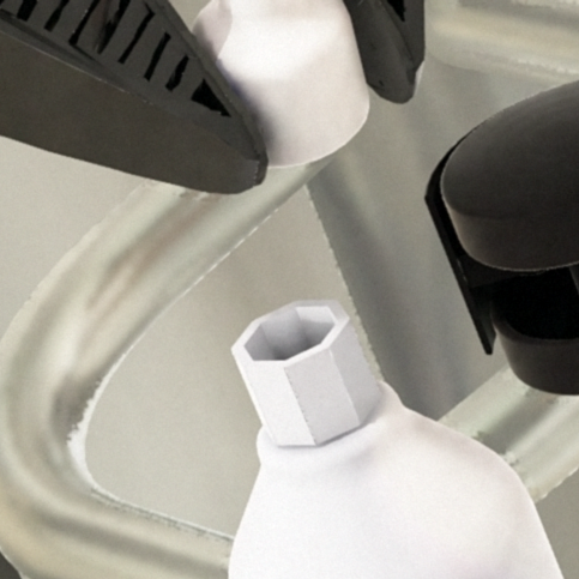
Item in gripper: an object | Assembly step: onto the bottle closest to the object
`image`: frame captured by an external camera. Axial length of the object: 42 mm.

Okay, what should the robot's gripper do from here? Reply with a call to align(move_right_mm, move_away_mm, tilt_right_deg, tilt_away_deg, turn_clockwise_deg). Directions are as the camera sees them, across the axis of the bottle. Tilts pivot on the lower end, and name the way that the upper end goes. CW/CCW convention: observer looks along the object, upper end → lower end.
align(-9.3, -4.2, -8, 10, 0)
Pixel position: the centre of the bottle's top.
(290, 333)
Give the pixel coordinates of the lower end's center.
(288, 122)
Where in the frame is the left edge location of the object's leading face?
(208, 144)
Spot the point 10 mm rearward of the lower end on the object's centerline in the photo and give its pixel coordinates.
(273, 52)
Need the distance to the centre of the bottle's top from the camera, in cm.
69.7 cm
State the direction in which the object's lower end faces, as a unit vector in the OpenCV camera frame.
[0.15, 0.75, 0.64]
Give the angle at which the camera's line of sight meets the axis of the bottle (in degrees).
62
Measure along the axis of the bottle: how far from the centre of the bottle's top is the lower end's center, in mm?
24 mm
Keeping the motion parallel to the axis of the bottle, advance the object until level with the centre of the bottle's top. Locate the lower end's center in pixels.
(356, 288)
